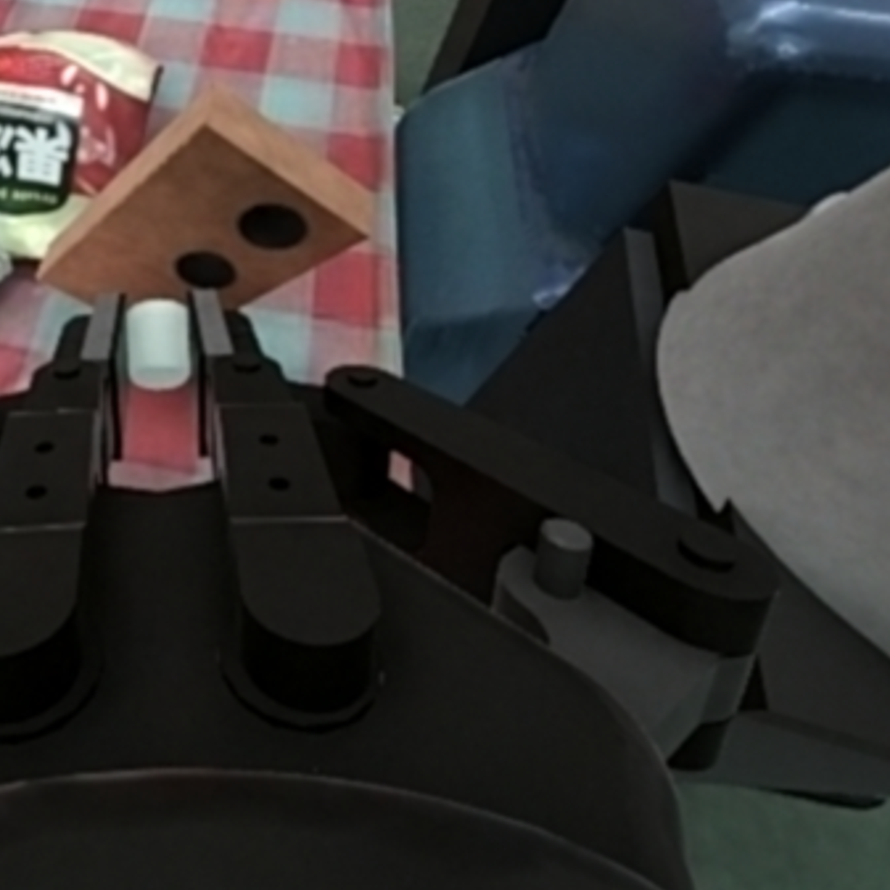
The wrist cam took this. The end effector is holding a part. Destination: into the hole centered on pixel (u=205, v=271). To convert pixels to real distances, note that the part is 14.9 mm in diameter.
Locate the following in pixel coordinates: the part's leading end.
[158, 315]
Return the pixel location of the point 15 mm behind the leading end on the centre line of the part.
[159, 374]
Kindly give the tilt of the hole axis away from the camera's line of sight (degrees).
55 degrees
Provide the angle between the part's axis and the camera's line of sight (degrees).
62 degrees
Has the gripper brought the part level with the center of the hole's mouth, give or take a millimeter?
No
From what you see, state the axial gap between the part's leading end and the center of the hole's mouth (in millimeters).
22.0 mm
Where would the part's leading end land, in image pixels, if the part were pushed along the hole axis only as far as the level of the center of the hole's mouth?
[175, 243]
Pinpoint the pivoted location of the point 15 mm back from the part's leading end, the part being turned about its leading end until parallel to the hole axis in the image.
[144, 371]
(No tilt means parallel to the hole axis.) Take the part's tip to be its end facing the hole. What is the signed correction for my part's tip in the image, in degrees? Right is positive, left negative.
13°
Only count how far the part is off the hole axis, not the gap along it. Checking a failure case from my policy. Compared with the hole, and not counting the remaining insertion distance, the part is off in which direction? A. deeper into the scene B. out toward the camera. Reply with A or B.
B
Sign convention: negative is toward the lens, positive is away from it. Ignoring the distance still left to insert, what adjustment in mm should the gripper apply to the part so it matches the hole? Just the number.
9.2
